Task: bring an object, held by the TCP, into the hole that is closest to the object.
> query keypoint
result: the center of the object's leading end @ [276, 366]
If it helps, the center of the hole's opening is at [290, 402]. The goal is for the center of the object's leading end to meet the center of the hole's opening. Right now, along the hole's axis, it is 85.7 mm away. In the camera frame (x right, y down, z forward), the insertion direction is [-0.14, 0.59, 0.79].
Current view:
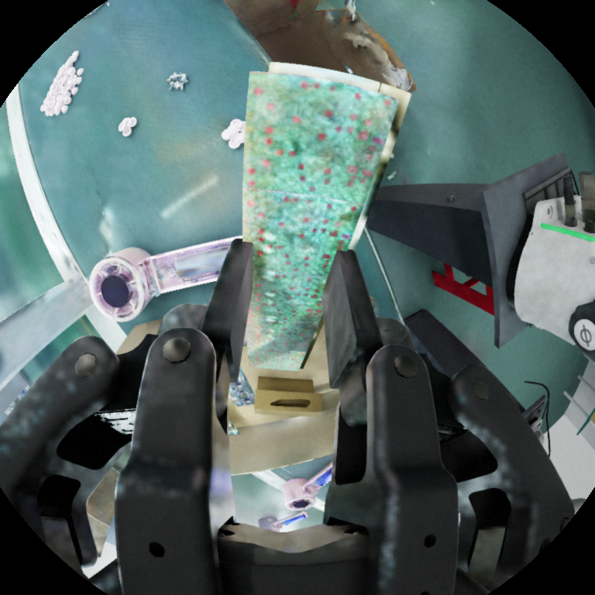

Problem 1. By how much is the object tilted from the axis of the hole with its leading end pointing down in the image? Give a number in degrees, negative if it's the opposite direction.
1

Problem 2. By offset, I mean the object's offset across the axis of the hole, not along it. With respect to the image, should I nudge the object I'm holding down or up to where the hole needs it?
down

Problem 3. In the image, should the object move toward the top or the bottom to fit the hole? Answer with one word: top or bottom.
bottom

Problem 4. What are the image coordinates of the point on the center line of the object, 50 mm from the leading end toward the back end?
[284, 325]

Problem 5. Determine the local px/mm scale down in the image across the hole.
1.0

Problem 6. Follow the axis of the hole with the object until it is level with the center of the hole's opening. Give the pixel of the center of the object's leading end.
[271, 397]
